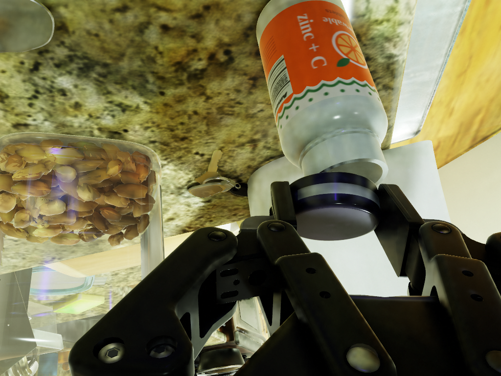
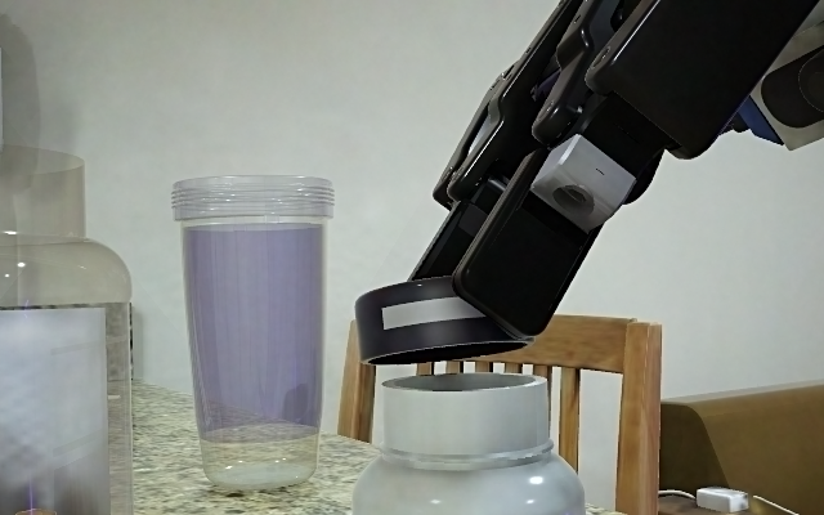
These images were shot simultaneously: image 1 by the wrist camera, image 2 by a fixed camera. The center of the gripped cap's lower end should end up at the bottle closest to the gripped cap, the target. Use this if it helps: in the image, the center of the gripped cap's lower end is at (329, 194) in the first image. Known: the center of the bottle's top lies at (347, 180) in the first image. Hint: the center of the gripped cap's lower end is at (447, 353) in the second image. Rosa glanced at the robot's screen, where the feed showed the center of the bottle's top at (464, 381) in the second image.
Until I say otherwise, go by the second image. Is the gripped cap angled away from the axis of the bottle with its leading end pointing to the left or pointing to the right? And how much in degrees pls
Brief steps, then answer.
Leading end at (447, 353)
10 mm back along its center line: (442, 310)
If it were straight, that would be at (446, 309)
The difference has a component of 3.7 px to the left
At about 4.41 px/mm, that's 3.7 / 4.41 = 0.8 mm
Its tail end leans asin(0.8 / 10) = 5° that way, so its leading end points to the right
Answer: 5 deg right

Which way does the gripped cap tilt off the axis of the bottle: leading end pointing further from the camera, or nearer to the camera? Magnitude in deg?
10 deg nearer

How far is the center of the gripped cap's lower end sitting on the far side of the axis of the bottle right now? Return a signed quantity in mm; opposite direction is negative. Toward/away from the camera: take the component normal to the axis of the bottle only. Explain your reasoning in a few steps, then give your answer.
The second image: leading end at (447, 353), bottle at (464, 381)
The first image: leading end at (329, 194), bottle at (347, 180)
Let g be the gap along the axis, d the offset away from the second image's camera, and s the offset to the right in the second image
s ≈ -3.4 mm
In the second image it looks 6.2 mm out along the axis: 0.99 g + 0.11 d = 6.2
In the first image it looks -8.7 mm across the axis (right is positive): -0.75 d + 0.66 s = -8.7
Solving: g = 5.3 mm, d = 8.6 mm
Answer: 8.6

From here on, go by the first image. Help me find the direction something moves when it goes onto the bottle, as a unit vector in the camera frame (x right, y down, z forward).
[-0.15, -0.87, 0.47]

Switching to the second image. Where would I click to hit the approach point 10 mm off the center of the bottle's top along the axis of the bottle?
(462, 334)

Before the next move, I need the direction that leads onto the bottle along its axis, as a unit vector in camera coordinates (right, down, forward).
[0.03, 1.00, -0.02]

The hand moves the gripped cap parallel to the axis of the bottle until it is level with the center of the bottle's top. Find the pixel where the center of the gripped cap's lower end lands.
(448, 377)

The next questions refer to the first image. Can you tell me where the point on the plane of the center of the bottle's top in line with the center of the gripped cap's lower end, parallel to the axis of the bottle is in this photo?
(326, 183)

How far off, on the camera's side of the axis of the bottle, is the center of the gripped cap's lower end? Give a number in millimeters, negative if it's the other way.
2.9

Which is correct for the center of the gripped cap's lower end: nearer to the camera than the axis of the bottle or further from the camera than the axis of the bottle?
nearer

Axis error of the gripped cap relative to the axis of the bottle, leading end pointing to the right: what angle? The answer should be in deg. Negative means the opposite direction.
11

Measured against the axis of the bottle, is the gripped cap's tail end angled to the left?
yes
